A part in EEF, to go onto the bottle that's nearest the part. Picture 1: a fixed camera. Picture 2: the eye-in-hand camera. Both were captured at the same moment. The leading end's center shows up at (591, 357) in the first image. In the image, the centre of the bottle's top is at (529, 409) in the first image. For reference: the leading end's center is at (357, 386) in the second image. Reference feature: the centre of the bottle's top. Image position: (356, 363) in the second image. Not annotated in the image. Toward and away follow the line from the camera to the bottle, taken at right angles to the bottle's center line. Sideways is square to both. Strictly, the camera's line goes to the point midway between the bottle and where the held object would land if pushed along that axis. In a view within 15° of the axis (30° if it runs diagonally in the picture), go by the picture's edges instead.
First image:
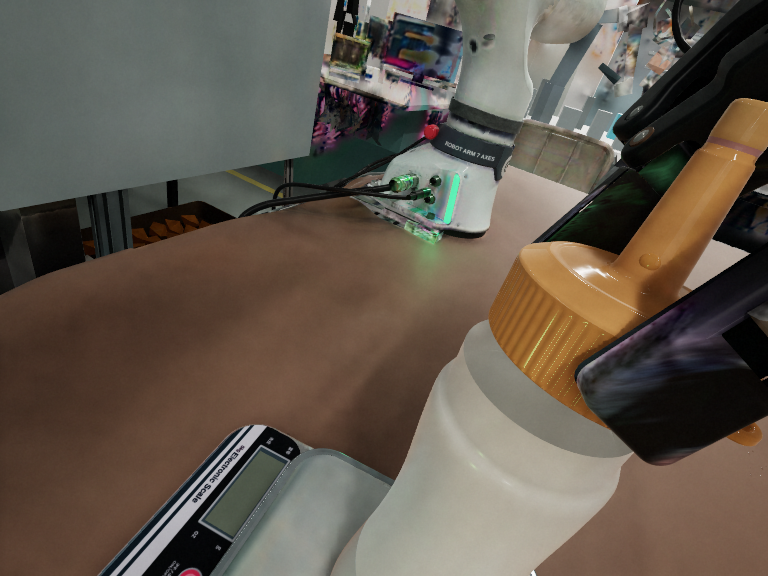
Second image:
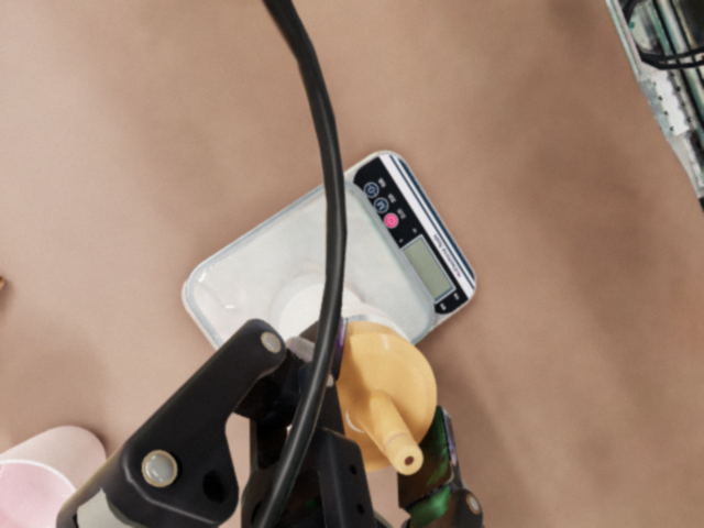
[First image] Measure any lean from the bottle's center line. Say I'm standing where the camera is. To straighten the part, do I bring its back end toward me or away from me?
Toward
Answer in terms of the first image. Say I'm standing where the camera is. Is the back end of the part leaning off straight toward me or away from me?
Away
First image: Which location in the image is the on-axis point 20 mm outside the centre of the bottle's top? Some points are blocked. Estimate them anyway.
(562, 355)
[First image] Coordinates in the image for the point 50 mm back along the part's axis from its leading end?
(727, 155)
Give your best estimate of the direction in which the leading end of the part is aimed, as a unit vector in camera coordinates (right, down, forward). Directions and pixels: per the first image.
[-0.29, 0.84, 0.46]
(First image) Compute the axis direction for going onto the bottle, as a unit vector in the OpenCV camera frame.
[-0.24, 0.82, 0.52]
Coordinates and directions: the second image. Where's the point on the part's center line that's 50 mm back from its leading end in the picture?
(398, 445)
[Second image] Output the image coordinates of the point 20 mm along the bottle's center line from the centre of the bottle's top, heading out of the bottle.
(367, 374)
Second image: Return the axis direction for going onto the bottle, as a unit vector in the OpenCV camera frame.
[-0.21, -0.03, 0.98]
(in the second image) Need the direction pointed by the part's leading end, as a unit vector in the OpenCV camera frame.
[-0.23, -0.11, 0.97]
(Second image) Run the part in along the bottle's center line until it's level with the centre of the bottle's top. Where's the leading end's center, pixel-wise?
(346, 372)
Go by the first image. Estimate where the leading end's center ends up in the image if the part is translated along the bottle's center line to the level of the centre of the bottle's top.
(550, 417)
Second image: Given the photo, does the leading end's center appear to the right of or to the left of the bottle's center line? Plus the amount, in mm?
left, 4.5 mm
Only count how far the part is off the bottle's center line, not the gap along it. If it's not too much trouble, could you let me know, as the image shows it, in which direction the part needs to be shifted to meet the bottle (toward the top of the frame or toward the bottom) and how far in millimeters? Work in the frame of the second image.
Toward the top of the frame, 3.8 mm
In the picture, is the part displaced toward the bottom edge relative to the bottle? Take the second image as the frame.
Yes
